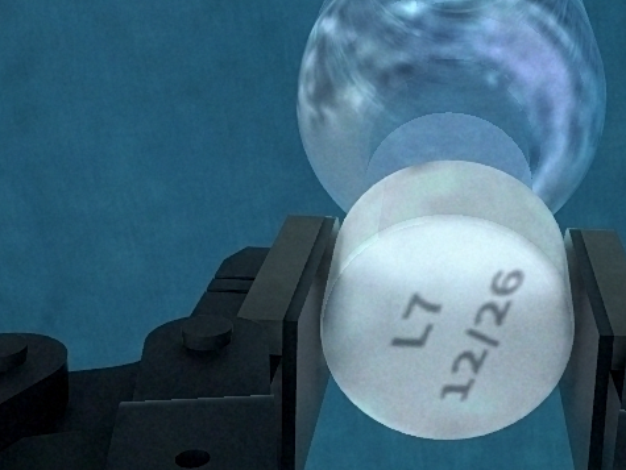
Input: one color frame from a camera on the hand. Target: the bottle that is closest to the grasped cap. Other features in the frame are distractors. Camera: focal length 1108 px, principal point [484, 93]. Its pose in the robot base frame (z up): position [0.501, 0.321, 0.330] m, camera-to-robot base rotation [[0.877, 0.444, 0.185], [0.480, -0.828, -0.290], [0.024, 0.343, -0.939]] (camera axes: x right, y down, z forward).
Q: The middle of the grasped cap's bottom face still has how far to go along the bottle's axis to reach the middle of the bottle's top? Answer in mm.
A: 20.5 mm
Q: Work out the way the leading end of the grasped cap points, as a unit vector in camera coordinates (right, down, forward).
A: [-0.02, -0.32, 0.95]
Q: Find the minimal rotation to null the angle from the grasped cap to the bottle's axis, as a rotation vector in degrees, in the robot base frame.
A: [1, 1, 0]
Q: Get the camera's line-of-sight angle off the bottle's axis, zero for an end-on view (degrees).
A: 25.1°
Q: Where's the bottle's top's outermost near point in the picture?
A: [449, 112]
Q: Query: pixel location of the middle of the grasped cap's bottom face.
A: [450, 267]
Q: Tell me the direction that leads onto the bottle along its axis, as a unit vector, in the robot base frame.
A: [0.00, 0.00, -1.00]
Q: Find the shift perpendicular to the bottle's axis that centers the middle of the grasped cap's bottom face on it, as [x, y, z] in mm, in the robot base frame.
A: [-1.2, 1.6, 0.0]
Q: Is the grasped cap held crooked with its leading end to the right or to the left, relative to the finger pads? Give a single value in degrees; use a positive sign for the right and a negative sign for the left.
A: -0.5
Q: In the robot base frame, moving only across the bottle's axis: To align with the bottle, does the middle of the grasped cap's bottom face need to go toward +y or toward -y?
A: +y
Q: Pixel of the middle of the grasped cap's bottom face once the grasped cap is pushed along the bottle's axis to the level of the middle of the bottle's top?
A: [450, 202]
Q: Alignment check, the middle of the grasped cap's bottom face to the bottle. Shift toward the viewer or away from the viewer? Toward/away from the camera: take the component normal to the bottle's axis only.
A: Toward
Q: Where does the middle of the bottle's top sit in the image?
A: [448, 191]
